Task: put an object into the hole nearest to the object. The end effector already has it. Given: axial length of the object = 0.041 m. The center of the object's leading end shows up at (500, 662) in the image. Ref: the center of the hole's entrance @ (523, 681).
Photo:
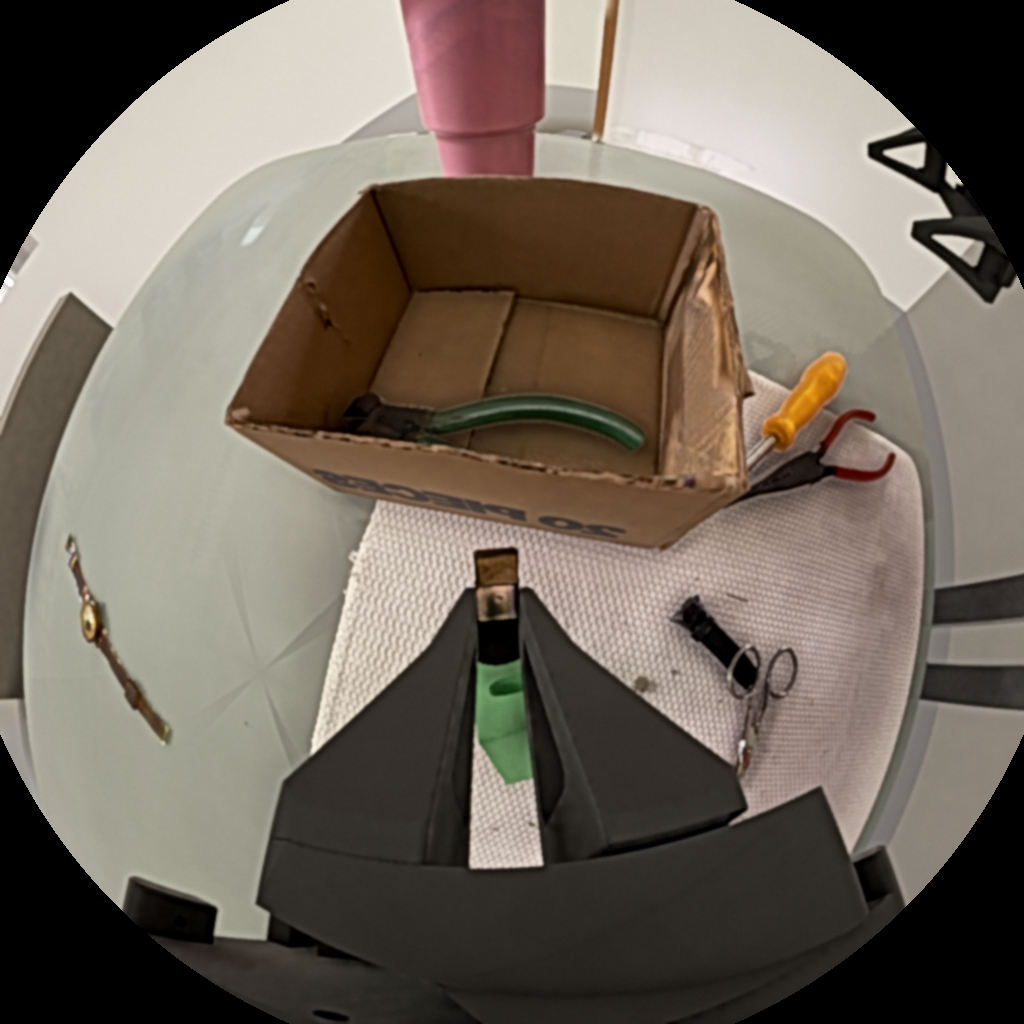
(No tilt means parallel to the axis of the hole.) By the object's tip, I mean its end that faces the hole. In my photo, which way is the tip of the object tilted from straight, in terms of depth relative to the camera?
Away from the camera
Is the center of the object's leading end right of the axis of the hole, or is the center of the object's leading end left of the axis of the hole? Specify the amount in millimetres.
5 mm left
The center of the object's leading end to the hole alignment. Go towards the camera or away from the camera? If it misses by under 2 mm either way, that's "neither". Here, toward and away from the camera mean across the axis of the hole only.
Towards
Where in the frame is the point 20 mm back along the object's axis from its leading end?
(498, 613)
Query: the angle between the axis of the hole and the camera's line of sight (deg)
44
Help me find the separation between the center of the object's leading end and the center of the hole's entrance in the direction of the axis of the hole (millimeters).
6
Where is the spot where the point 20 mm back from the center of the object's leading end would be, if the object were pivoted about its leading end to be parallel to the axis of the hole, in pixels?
(480, 614)
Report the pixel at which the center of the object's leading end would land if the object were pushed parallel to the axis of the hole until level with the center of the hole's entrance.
(505, 674)
